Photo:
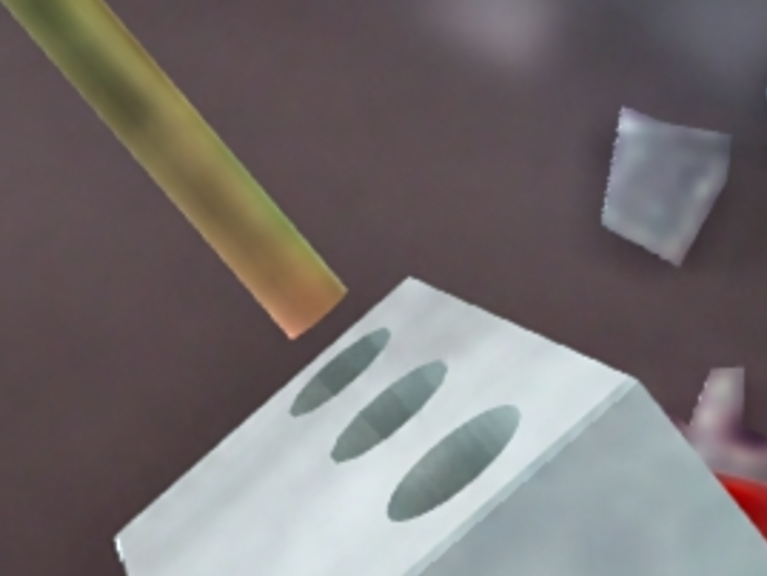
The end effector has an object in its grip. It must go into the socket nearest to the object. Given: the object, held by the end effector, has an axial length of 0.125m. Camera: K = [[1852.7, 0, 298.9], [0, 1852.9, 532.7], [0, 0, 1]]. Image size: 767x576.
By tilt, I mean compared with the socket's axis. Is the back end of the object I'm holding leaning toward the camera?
No.
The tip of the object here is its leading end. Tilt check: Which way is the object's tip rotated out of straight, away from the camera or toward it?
The tip is rotated 4° toward the camera.
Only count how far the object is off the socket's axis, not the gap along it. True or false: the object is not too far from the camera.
False
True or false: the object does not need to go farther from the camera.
True
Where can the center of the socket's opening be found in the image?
[388, 411]
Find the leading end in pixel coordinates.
[318, 314]
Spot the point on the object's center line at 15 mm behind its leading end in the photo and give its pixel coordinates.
[194, 166]
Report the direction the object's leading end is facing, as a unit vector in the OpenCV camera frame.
[0.64, 0.73, 0.22]
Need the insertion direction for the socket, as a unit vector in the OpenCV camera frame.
[0.64, 0.71, 0.28]
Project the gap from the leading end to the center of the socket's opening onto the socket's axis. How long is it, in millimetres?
8.5 mm
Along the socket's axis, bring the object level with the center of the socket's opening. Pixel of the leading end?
[386, 393]
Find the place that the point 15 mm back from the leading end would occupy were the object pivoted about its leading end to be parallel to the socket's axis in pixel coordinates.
[194, 168]
